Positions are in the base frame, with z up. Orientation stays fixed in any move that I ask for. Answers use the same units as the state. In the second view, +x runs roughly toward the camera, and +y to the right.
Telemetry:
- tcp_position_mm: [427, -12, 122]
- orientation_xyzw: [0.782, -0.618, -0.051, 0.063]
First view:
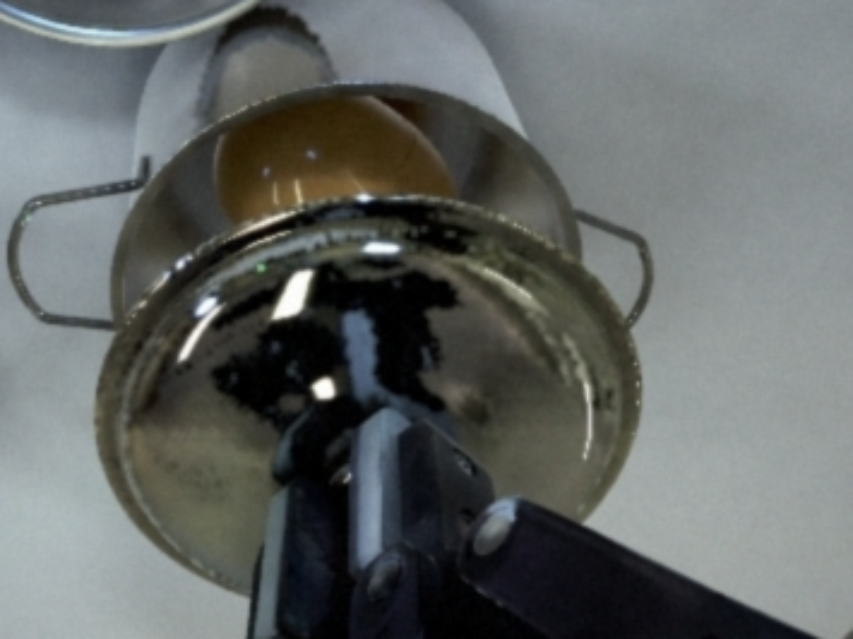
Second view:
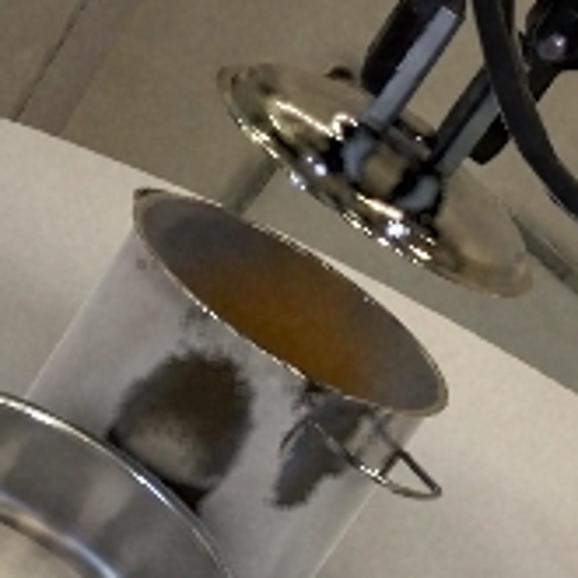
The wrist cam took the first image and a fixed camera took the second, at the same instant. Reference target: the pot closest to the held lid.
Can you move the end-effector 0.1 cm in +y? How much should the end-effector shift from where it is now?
[0, 1, 0]
